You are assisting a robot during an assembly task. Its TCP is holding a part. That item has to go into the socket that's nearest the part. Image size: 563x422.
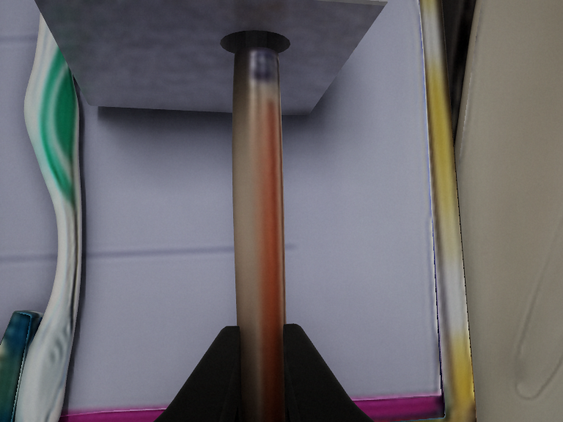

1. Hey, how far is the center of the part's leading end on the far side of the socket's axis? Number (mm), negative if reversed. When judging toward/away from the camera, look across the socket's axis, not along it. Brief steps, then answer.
Leading end at (256, 54), socket at (255, 43)
Gap along the axis ≈ 3.2 mm
Pushed straight in, it lands at (256, 40)
Its miss has a component of 3.7 px toward the camera
Scale that way ≈ 1.96 px/mm
Offset = 3.7 / 1.96 = 1.9 mm
Answer: -1.9
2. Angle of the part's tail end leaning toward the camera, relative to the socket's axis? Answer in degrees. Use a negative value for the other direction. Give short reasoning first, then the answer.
If it were straight, the part would be seen about 68° from end-on
It's seen about 67° from end-on
Its tail end leans 68 - 67 = 1° toward the camera, so its leading end points away from the camera
Answer: 1
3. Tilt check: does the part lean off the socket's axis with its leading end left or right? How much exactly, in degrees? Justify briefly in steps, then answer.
Leading end at (256, 54)
50 mm back along its center line: (261, 294)
If it were straight, that would be at (254, 294)
The difference has a component of 6.3 px right
At about 5.05 px/mm, that's 6.3 / 5.05 = 1.2 mm
Its tail end leans asin(1.2 / 50) = 1° that way, so its leading end points left
Answer: left, 1°
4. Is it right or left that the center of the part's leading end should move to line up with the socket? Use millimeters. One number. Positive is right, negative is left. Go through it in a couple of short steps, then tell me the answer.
Leading end at (256, 54), socket at (255, 43)
Gap along the axis ≈ 3.2 mm
Pushed straight in, it lands at (256, 40)
Its miss has a component of 1.2 px right
Scale that way ≈ 4.71 px/mm
Offset = 1.2 / 4.71 = 0.3 mm
Answer: -0.3
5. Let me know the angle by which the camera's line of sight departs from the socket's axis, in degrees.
67°
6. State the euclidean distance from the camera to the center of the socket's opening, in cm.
13.2 cm
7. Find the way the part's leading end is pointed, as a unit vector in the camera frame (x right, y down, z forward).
[-0.02, -0.99, 0.15]
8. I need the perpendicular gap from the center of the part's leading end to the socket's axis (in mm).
1.9 mm
